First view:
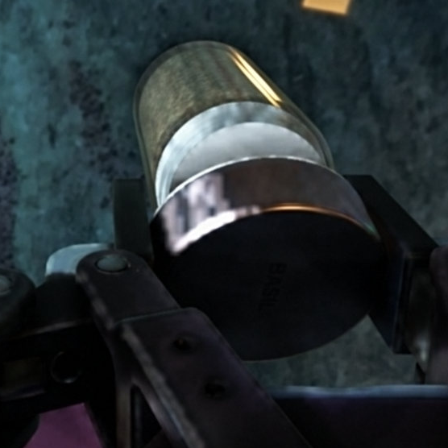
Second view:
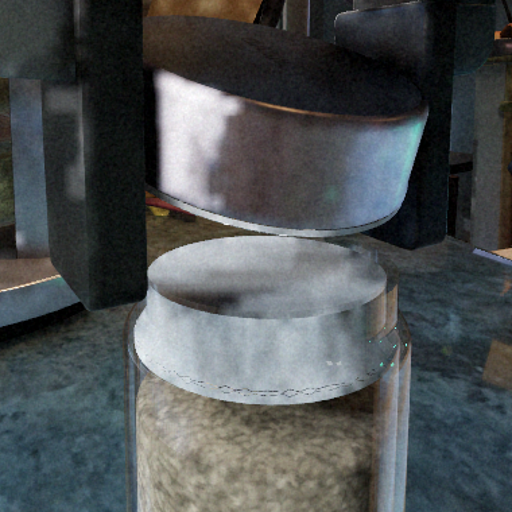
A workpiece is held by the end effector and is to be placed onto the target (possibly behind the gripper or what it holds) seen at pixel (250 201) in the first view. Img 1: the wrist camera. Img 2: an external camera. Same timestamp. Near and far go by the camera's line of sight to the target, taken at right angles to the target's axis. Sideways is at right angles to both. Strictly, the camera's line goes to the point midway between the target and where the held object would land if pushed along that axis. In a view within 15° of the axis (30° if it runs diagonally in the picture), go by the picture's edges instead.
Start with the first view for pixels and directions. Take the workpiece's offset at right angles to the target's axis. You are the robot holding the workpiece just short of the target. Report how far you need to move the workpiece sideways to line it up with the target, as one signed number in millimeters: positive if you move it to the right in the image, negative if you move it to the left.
+2.8 mm

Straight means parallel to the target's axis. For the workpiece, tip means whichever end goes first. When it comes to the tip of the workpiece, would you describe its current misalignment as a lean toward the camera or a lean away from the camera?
Toward

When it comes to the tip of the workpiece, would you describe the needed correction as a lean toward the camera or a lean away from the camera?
Away

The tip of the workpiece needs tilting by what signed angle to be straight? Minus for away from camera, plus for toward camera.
-19°
